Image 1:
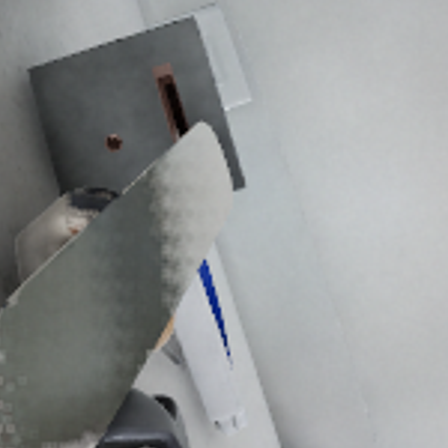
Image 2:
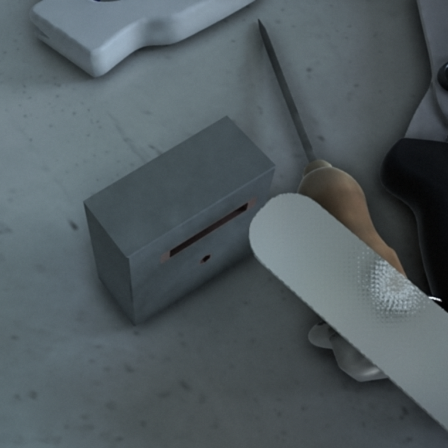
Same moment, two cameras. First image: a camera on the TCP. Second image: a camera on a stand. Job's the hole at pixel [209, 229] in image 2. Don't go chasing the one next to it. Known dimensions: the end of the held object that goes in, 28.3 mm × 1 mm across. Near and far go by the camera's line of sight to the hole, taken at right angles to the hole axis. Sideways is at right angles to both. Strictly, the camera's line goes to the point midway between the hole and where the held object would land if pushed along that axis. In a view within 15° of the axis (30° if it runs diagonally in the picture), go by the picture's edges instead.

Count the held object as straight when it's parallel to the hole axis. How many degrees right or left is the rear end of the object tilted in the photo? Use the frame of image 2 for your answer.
7° right.
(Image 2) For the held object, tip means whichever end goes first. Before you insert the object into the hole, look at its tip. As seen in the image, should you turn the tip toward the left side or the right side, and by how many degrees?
The right side, 7 degrees
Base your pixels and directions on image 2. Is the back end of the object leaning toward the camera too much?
No
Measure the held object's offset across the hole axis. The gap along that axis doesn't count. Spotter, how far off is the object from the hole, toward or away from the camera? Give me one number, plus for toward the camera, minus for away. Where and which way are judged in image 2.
+4.6 mm
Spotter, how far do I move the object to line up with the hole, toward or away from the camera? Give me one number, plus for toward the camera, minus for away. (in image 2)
-4.6 mm
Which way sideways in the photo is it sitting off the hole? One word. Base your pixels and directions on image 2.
right
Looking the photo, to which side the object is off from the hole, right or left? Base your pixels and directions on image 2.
Right
